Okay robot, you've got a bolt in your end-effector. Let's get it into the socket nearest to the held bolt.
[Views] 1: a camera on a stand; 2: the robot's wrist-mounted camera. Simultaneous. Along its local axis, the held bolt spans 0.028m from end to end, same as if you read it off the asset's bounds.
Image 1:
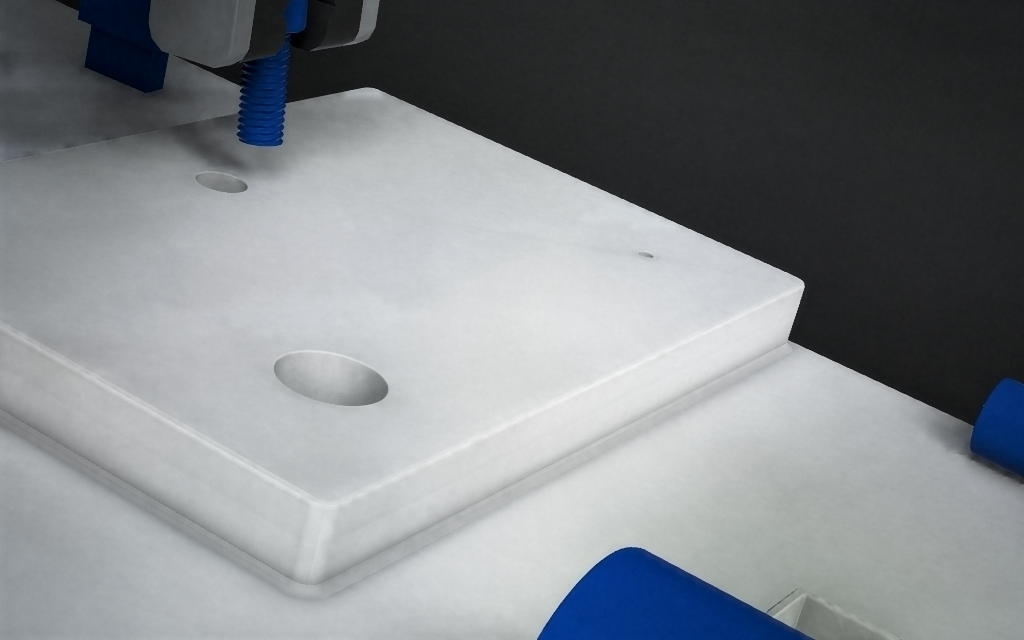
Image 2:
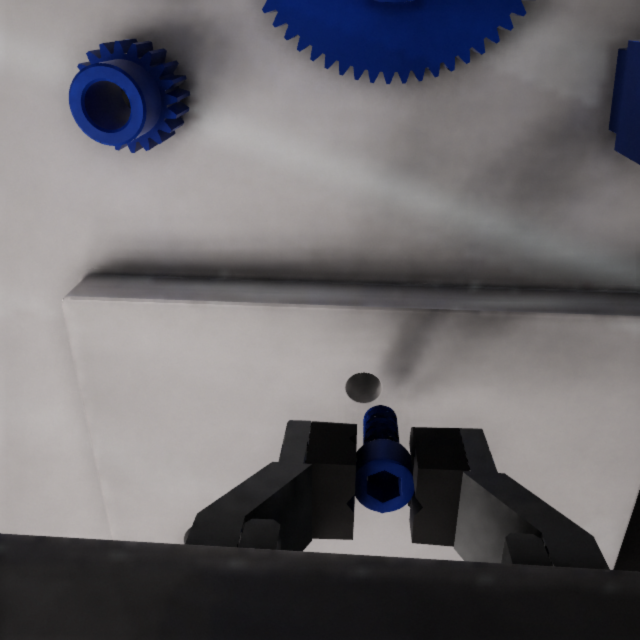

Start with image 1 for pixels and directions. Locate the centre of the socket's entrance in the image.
(221,181)
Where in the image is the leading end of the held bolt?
(259,140)
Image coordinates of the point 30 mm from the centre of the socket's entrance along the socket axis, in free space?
(254,18)
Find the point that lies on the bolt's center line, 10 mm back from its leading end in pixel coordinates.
(263,84)
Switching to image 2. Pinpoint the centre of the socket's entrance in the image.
(363,388)
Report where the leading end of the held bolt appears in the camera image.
(380,419)
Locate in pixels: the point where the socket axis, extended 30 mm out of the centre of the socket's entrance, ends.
(362,468)
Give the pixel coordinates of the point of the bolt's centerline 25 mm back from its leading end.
(383,477)
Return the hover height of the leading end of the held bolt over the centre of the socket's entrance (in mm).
8.4 mm
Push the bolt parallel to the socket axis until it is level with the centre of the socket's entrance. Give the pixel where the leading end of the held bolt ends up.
(379,399)
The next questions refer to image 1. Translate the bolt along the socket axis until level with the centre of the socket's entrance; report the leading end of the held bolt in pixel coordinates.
(250,184)
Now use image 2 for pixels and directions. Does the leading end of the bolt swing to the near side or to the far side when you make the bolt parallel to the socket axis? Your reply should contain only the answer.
near side
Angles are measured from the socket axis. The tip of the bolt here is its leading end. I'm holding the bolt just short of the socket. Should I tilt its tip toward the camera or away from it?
Toward the camera.
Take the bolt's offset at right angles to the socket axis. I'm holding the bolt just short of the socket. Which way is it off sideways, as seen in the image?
Right.
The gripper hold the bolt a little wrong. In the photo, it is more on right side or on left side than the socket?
Right side
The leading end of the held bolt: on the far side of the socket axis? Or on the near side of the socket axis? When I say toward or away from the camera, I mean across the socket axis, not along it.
far side
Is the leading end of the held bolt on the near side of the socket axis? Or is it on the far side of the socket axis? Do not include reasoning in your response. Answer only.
far side
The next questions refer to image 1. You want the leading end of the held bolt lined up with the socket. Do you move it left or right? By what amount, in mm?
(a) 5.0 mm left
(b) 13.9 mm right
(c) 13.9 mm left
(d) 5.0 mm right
a
